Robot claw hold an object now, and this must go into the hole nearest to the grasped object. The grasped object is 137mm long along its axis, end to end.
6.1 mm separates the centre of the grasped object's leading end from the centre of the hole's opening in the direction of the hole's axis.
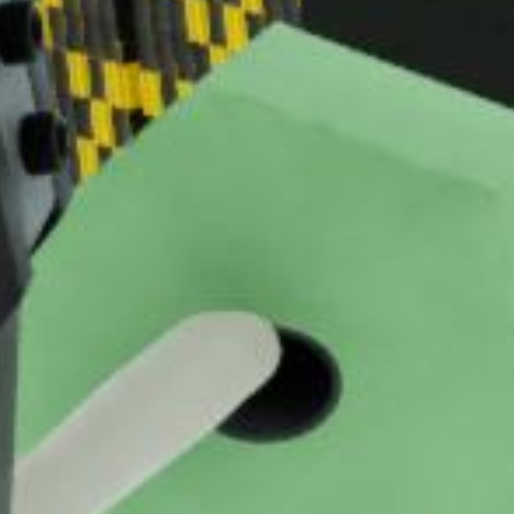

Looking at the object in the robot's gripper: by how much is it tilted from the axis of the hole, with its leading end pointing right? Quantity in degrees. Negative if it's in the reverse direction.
-0.2
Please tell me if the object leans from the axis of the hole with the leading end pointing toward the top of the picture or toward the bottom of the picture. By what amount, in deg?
Down, 0.7°
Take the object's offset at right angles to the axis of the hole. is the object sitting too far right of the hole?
no
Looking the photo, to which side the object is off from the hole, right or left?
Left
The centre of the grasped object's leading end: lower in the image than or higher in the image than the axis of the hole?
Higher
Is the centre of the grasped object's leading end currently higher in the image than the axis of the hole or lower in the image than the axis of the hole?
Higher
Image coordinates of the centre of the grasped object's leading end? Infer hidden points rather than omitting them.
(236, 340)
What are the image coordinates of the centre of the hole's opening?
(263, 384)
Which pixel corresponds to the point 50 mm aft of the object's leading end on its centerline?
(102, 455)
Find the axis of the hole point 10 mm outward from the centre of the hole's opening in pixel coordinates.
(237, 407)
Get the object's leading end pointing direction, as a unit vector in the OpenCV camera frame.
[0.23, -0.20, 0.95]
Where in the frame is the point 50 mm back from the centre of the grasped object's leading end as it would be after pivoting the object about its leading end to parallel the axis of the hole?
(100, 462)
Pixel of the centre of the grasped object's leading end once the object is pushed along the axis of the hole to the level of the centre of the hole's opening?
(251, 326)
